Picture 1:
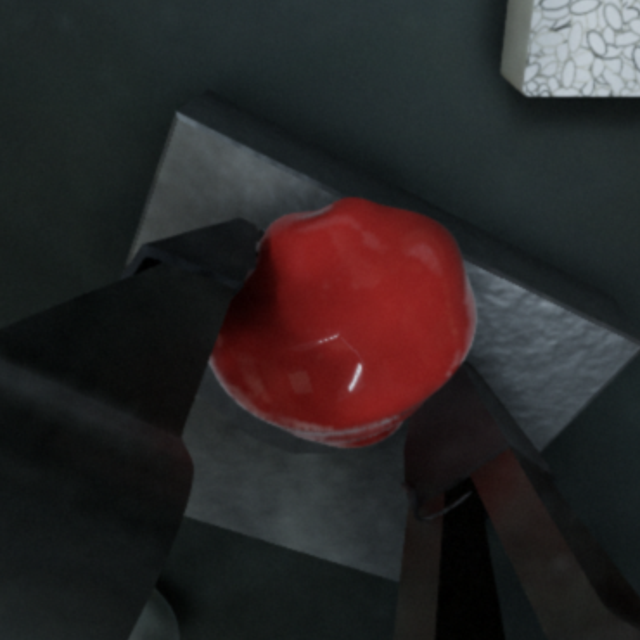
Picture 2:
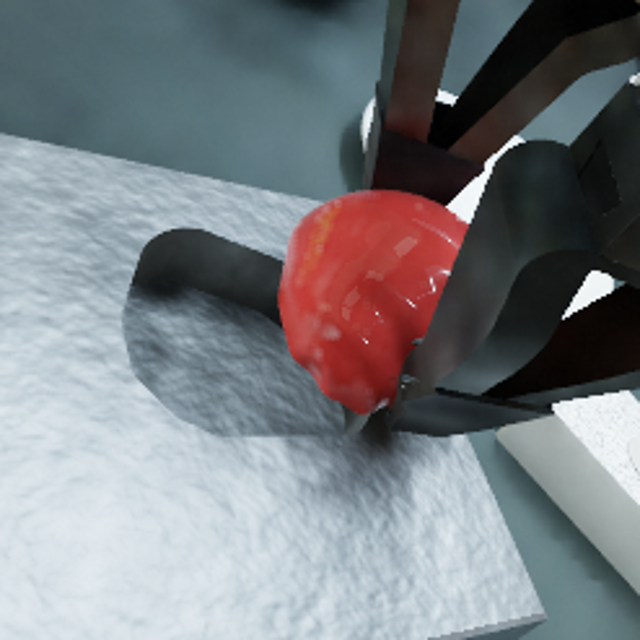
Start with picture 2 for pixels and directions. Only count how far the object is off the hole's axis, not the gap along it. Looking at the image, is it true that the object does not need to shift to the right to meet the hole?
Yes
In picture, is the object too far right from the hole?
Yes
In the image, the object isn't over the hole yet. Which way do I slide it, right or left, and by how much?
Left, 18 mm
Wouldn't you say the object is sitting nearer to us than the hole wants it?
No
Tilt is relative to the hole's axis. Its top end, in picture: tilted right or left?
right
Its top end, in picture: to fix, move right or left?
left
